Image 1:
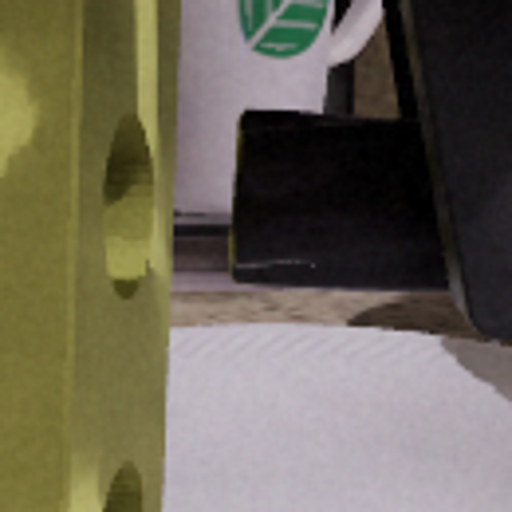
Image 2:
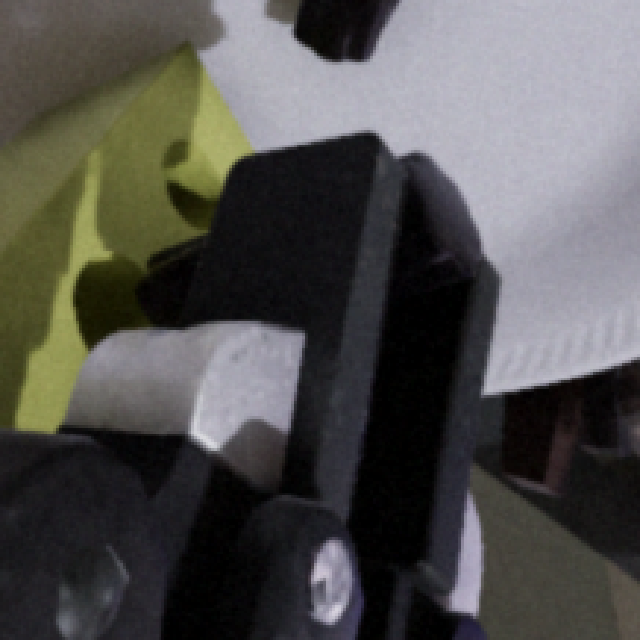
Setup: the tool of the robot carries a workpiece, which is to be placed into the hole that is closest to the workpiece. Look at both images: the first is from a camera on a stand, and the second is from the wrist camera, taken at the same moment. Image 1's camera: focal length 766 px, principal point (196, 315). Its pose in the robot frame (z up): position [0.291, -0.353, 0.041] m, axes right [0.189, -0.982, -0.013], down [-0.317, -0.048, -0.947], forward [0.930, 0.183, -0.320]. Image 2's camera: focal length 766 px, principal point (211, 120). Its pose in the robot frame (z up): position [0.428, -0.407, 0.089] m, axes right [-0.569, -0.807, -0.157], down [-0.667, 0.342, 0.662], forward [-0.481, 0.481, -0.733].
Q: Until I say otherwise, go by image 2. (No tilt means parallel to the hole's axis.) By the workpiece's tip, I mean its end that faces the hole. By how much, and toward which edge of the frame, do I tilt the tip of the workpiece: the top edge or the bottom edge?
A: 3.3° toward the top edge

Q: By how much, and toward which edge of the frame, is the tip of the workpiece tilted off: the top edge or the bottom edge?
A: 3.3° toward the bottom edge

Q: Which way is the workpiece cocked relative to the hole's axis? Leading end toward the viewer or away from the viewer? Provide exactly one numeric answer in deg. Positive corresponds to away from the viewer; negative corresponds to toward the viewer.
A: +0.6

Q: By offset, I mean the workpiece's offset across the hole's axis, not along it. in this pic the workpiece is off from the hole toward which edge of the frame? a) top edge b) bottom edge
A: b
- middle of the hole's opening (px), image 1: (131, 208)
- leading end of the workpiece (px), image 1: (226, 196)
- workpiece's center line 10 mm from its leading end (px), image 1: (334, 202)
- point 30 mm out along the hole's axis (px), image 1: (448, 216)
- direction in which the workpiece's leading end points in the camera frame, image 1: [-0.99, -0.07, 0.13]
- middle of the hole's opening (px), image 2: (118, 308)
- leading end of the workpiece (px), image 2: (171, 306)
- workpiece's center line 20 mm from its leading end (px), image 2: (290, 262)
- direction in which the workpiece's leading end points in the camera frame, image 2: [-0.79, 0.40, 0.48]
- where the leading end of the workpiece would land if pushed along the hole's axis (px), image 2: (120, 321)
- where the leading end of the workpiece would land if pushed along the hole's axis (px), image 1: (128, 195)
